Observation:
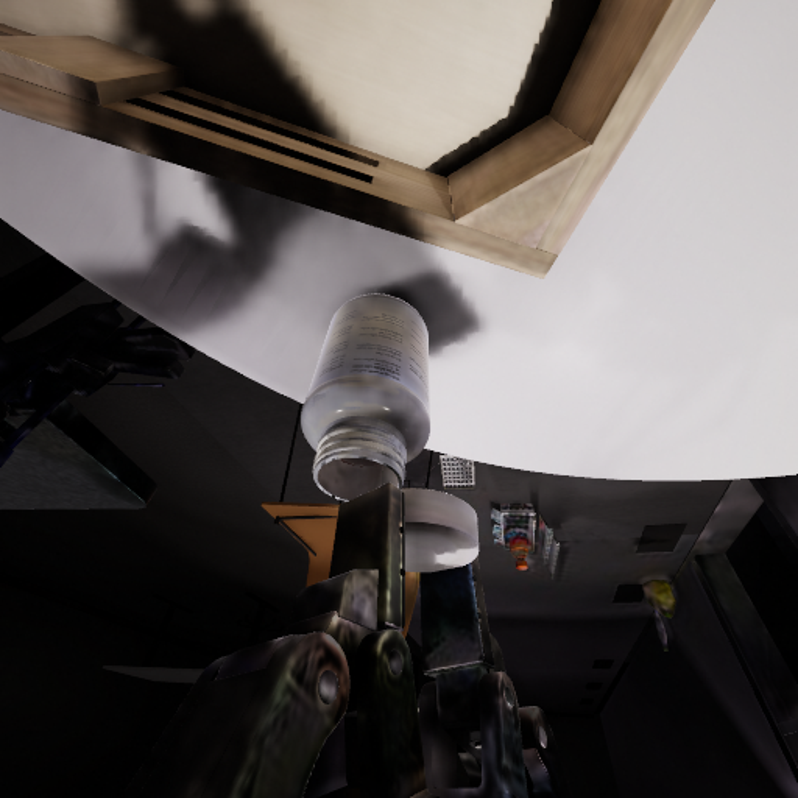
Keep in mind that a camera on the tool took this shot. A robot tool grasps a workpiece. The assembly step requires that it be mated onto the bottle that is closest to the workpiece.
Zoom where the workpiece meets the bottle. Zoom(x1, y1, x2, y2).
zoom(190, 290, 570, 670)
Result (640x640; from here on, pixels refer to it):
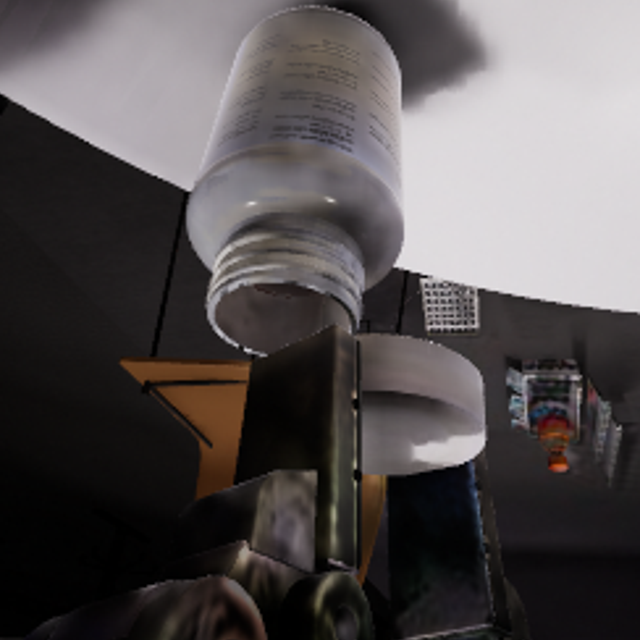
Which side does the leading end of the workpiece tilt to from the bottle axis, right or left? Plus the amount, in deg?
Right, 1°
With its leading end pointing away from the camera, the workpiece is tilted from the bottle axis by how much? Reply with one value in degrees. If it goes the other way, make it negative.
0
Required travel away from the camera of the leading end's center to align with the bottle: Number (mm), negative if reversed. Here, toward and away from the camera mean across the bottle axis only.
5.9
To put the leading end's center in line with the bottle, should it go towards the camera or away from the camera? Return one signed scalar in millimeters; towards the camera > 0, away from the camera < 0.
-5.9
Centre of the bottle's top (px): (282, 322)
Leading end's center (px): (382, 385)
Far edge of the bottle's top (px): (283, 360)
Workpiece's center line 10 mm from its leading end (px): (381, 434)
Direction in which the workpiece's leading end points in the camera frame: [0.06, -0.71, 0.70]
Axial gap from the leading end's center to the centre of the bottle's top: 16.2 mm
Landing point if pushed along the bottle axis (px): (383, 316)
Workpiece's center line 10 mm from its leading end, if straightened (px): (381, 434)
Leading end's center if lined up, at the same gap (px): (272, 390)
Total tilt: 1°
